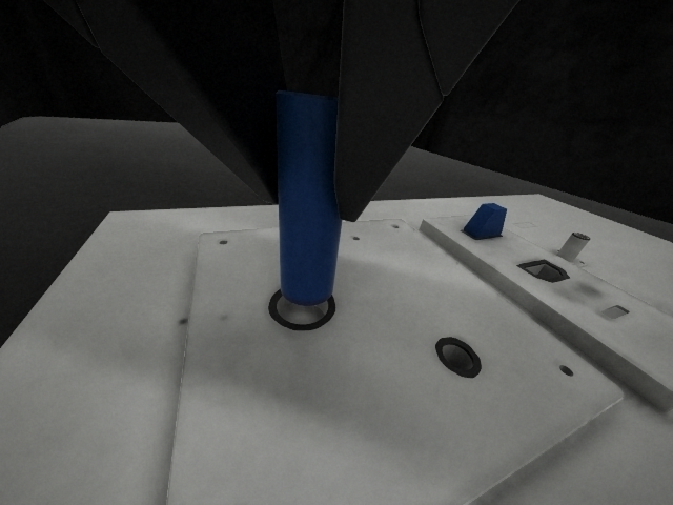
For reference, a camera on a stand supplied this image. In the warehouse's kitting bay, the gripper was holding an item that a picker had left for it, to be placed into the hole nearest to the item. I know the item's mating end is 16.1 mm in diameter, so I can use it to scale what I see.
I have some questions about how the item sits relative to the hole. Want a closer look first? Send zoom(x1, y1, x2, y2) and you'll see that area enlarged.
zoom(130, 20, 530, 420)
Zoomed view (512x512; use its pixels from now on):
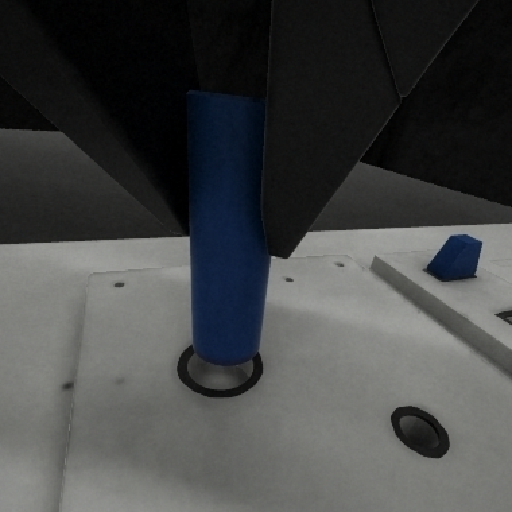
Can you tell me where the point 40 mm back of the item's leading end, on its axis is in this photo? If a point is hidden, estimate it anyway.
(236, 164)
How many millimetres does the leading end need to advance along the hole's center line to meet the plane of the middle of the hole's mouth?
9.0 mm
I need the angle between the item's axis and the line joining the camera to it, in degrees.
49 deg
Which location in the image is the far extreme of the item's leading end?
(227, 323)
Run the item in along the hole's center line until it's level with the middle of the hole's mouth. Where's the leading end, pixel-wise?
(224, 370)
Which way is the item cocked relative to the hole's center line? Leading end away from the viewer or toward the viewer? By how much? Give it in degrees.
Toward, 1 deg
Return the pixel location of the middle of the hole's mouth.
(221, 363)
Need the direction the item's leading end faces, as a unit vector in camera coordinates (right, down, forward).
[-0.11, 0.84, 0.53]
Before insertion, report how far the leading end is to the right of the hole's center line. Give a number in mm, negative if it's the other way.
1.0
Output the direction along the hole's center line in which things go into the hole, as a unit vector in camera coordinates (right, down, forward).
[-0.12, 0.83, 0.54]
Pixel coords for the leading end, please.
(226, 343)
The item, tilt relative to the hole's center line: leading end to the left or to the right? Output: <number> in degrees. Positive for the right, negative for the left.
0
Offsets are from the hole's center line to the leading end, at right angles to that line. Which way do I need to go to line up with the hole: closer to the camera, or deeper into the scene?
Deeper into the scene.
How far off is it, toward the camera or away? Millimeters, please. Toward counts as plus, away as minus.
+2.2 mm
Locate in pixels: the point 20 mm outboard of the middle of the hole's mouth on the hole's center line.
(224, 299)
